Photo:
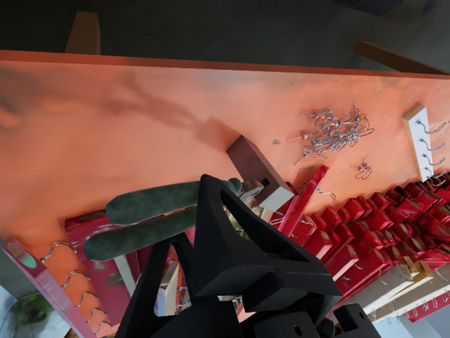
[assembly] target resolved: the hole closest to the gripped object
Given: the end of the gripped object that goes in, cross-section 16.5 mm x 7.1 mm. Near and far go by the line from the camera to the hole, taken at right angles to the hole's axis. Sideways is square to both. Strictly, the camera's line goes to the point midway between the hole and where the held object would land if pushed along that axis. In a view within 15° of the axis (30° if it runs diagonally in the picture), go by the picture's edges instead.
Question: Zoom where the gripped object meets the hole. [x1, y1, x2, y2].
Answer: [210, 130, 310, 230]
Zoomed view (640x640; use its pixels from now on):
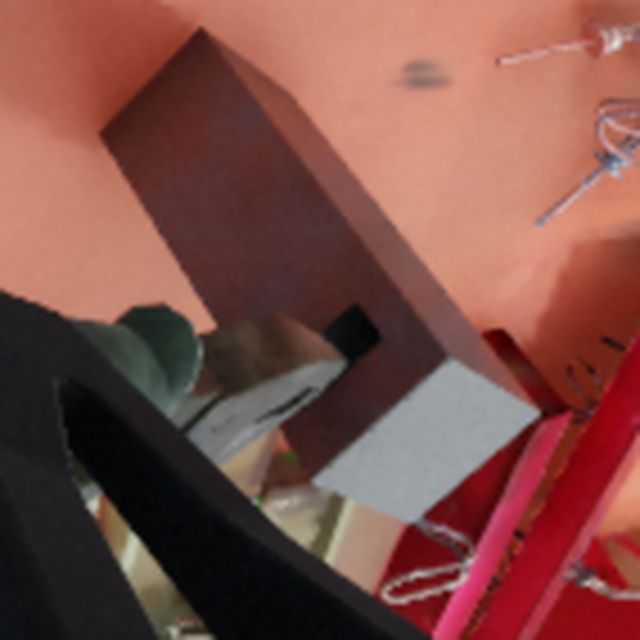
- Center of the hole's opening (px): (329, 355)
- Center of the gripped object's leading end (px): (325, 369)
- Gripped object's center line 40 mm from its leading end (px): (207, 402)
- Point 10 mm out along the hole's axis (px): (297, 338)
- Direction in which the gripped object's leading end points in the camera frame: [0.55, -0.05, 0.83]
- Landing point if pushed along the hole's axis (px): (337, 376)
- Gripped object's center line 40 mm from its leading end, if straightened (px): (179, 293)
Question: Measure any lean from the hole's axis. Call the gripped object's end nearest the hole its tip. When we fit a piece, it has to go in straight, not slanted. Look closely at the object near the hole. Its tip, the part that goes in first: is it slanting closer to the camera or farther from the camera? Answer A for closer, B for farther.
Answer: B
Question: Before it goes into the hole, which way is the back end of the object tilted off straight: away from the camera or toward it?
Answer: The back end is tilted 17° toward the camera.
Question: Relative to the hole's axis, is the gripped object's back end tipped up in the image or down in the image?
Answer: Down
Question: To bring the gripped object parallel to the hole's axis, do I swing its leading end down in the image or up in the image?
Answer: Down
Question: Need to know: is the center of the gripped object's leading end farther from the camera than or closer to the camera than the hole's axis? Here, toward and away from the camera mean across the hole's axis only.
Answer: Closer
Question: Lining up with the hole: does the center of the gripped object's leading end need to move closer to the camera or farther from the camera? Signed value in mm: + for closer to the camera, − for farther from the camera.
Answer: -3.5
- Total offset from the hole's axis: 4.2 mm
